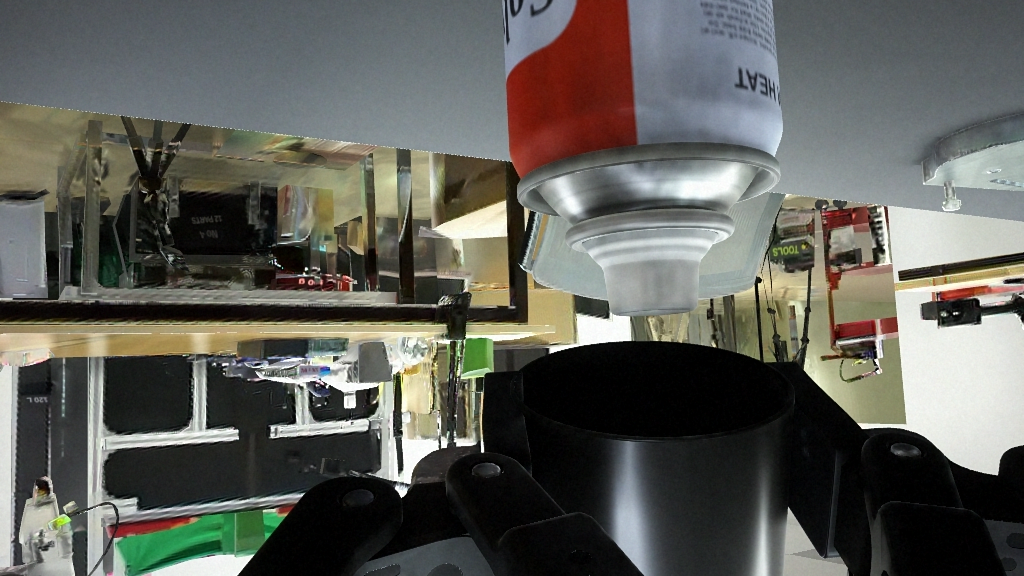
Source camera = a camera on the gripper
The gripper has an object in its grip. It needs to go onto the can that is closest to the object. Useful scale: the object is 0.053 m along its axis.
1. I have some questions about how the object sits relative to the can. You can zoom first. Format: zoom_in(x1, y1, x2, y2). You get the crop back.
zoom_in(440, 76, 940, 576)
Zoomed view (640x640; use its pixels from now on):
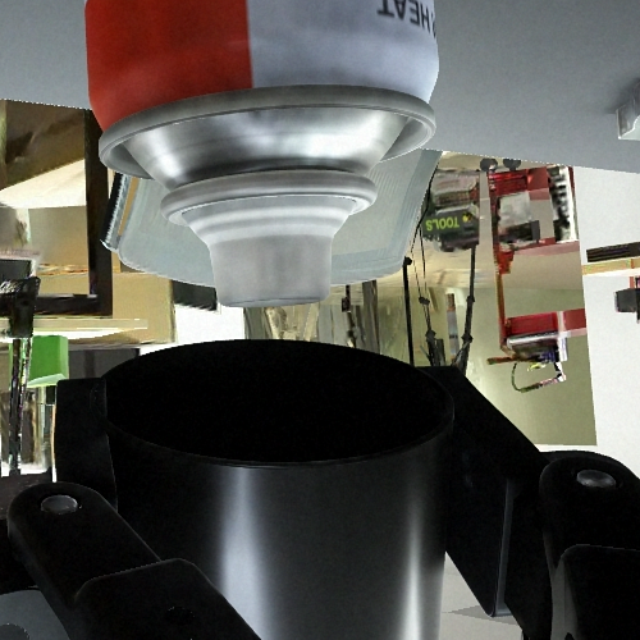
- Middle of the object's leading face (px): [266, 391]
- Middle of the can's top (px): [274, 303]
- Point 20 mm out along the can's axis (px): [283, 438]
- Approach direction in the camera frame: [-0.05, -0.99, 0.11]
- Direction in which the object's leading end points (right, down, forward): [-0.03, -0.97, -0.23]
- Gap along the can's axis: 13.0 mm
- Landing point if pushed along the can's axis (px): [261, 303]
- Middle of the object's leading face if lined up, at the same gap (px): [280, 390]
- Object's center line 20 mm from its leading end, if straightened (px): [275, 528]

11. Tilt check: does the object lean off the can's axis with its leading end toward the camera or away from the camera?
Toward

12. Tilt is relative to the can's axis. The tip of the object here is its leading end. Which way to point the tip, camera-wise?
Away from the camera.

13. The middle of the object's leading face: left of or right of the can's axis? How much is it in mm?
Left, 1.9 mm

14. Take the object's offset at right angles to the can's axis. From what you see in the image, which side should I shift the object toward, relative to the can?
The right

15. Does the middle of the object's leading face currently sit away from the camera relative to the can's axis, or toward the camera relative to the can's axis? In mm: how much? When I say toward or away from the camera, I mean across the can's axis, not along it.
Unclear from this view: somewhere between 5.0 mm toward and 6.0 mm away. A closer look or another angle would help.
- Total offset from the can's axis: 2.0 mm
